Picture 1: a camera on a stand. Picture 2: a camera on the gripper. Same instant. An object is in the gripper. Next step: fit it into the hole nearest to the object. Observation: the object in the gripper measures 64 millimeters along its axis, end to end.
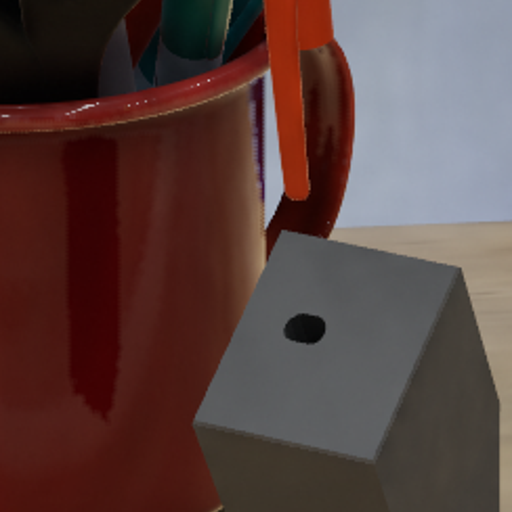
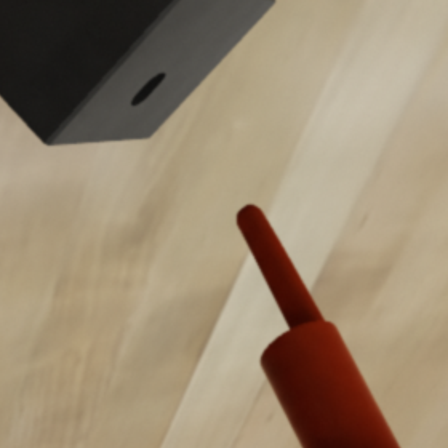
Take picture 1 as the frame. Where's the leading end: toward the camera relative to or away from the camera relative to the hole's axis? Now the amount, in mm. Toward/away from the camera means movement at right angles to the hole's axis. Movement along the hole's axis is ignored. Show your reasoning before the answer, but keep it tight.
Picture 1: leading end at (297, 199), hole at (305, 328)
Picture 2: leading end at (245, 209), hole at (147, 89)
Let g be the gap along the axis, d the offset away from picture 1's camera, and s the offset to the right in picture 1
s ≈ 4.8 mm
In picture 1 it looks 17.9 mm out along the axis: 0.6 g + 0.8 d = 17.9
In picture 2 it looks 19.3 mm out along the axis: 0.96 g - 0.17 d - 0.2 s = 19.3
Solving: g = 22.1 mm, d = 5.8 mm
So: 5.8 mm away

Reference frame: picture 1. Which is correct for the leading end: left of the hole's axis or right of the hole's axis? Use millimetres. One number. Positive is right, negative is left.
4.8

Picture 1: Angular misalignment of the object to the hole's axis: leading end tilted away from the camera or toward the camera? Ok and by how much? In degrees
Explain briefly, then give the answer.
If it were straight, the object would be seen about 38° from end-on
It's seen about 66° from end-on
Its back end leans 66 - 38 = 28° away from the camera, so its leading end points toward the camera
So: 28° toward

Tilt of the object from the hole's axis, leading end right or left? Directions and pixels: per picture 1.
Left
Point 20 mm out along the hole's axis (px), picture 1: (278, 248)
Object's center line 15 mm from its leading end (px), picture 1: (289, 103)
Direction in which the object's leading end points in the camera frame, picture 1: [0.06, 0.89, 0.44]
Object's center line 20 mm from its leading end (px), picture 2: (312, 335)
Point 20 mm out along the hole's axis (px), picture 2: (249, 195)
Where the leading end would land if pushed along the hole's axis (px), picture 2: (128, 86)
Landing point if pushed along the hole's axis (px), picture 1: (326, 288)

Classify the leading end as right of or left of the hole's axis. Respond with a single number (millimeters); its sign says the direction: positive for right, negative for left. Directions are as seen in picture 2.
-1.6
